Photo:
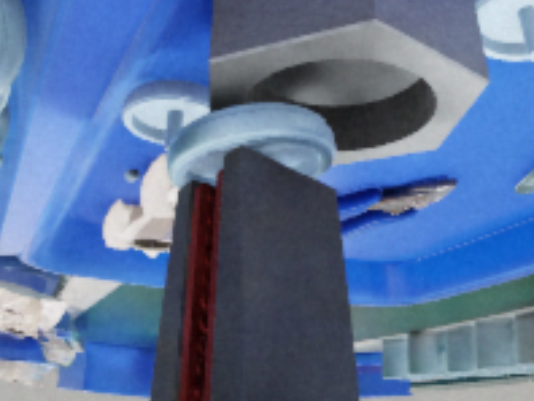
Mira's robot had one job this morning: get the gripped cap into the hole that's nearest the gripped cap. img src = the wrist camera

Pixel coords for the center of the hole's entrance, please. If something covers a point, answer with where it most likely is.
[340, 111]
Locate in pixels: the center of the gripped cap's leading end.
[248, 140]
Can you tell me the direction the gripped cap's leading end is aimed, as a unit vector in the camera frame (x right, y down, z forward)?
[-0.13, -0.91, 0.39]
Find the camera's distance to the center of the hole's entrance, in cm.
11.6 cm
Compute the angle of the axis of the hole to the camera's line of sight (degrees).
62 deg
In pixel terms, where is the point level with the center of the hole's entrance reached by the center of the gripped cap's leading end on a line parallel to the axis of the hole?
[249, 115]
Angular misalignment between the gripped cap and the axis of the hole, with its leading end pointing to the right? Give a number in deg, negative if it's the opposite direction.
-10
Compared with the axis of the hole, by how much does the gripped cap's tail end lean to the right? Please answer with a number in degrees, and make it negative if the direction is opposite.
10
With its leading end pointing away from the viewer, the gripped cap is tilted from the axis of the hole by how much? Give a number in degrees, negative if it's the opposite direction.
-1
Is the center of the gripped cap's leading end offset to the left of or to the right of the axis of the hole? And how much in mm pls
left, 17.7 mm
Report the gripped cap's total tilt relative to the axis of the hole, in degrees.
10 deg
